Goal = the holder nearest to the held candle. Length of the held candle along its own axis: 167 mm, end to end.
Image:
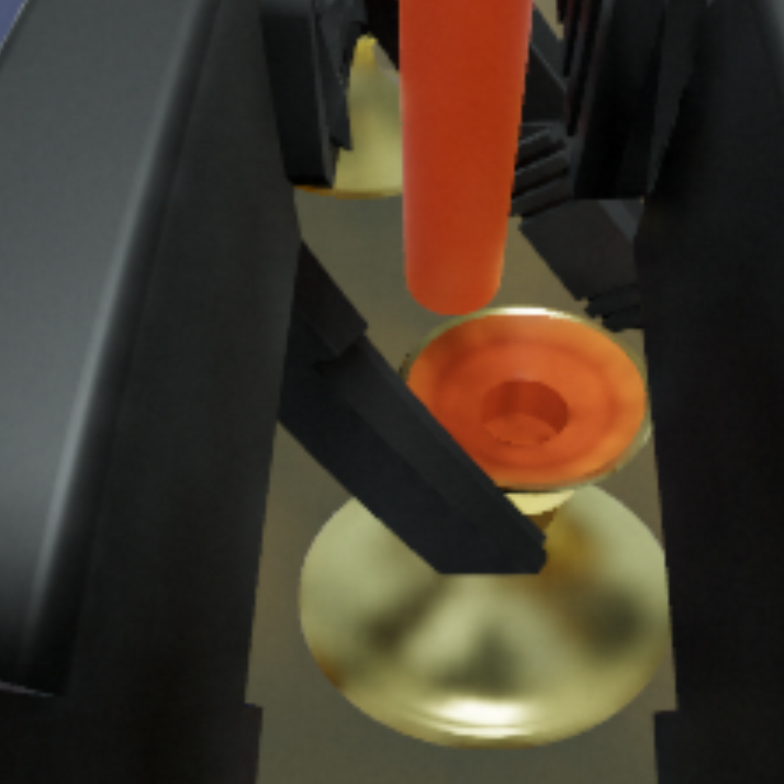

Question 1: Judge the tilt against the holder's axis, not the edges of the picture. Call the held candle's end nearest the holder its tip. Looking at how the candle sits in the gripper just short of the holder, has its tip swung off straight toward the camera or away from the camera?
Its tip has swung 18° away from the camera.
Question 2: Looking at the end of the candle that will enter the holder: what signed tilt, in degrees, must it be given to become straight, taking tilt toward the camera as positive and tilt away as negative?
18°
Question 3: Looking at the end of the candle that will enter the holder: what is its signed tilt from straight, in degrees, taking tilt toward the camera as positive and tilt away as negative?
-18°
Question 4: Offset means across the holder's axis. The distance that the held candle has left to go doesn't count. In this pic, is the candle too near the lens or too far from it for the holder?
Too far
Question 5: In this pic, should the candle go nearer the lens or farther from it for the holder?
Nearer
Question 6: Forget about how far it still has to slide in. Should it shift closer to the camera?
Yes
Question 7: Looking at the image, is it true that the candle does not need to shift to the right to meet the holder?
No
